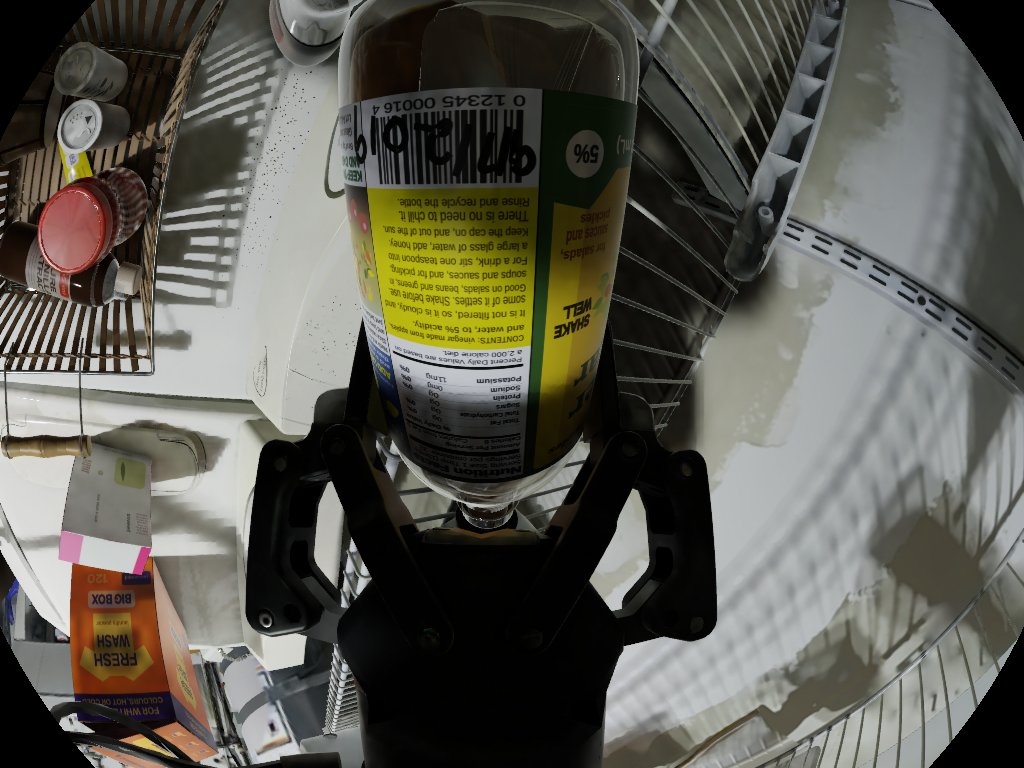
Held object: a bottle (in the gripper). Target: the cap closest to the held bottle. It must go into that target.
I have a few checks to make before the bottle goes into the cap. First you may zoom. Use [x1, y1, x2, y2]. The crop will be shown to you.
[370, 300, 620, 550]
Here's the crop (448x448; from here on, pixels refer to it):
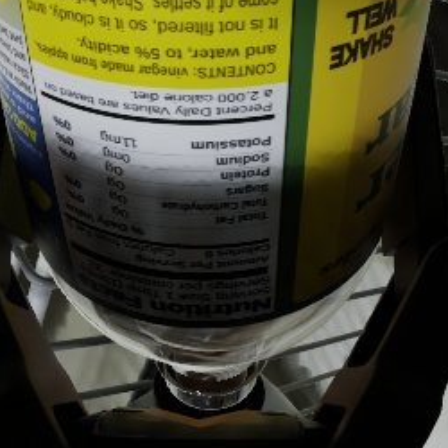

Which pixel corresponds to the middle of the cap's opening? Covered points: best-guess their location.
(209, 387)

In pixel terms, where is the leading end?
(211, 372)

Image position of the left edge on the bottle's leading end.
(165, 365)

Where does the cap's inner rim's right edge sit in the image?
(260, 396)

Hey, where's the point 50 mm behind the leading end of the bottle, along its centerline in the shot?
(209, 244)

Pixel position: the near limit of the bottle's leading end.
(204, 411)

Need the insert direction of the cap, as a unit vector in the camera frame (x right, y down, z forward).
[-0.15, 0.82, 0.55]

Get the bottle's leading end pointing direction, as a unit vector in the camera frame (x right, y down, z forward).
[-0.04, 0.77, 0.63]

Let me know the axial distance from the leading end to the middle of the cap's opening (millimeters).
4.1 mm

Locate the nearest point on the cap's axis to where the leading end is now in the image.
(211, 378)

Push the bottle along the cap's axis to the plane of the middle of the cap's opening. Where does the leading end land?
(209, 381)

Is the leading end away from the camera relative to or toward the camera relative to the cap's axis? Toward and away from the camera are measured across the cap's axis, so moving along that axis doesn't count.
Away

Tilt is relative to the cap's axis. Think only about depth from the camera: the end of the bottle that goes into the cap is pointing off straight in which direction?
Away from the camera

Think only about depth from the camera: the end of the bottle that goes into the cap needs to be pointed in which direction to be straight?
Toward the camera

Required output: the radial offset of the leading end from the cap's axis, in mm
2.1 mm
